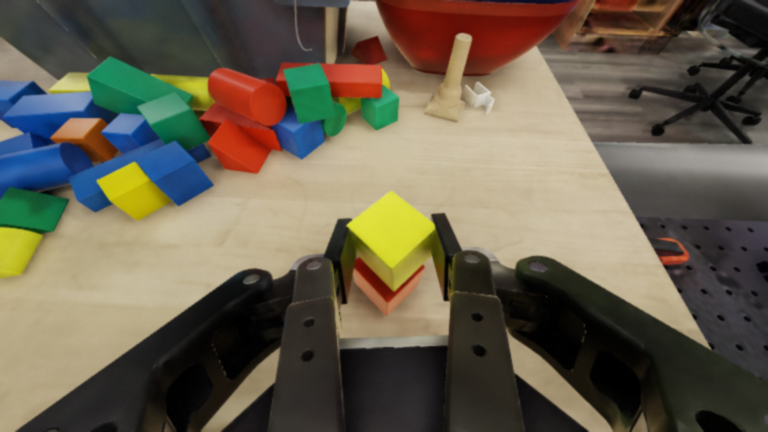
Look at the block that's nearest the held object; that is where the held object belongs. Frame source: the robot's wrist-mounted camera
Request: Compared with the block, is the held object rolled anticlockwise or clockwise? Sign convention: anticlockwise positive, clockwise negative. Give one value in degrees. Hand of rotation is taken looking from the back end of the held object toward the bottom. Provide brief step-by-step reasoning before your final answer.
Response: Across its bottom, its midline runs from (373, 272) to (412, 237)
Matched to the block, that would run from (374, 272) to (411, 237)
So it's rolled about 1° clockwise
Final answer: -1
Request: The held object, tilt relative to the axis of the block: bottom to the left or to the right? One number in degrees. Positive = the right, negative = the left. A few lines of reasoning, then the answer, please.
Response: Bottom at (393, 254)
20 mm back along its center line: (392, 235)
If it were straight, that would be at (395, 235)
The difference has a component of 3.7 px to the left
At about 2.12 px/mm, that's 3.7 / 2.12 = 1.7 mm
Its back end leans asin(1.7 / 20) = 5° that way, so its bottom points to the right
Final answer: 5
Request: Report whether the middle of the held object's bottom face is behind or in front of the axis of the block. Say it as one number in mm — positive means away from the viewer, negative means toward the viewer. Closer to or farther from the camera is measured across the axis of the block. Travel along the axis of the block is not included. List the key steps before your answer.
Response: Bottom at (393, 254), block at (388, 264)
Gap along the axis ≈ 8.1 mm
Pushed straight on, it lands at (392, 260)
Its miss has a component of 4.6 px away from the viewer
Scale that way ≈ 1.66 px/mm
Offset = 4.6 / 1.66 = 2.8 mm
Final answer: 2.8
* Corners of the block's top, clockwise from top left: (350, 263), (388, 231), (426, 266), (387, 303)
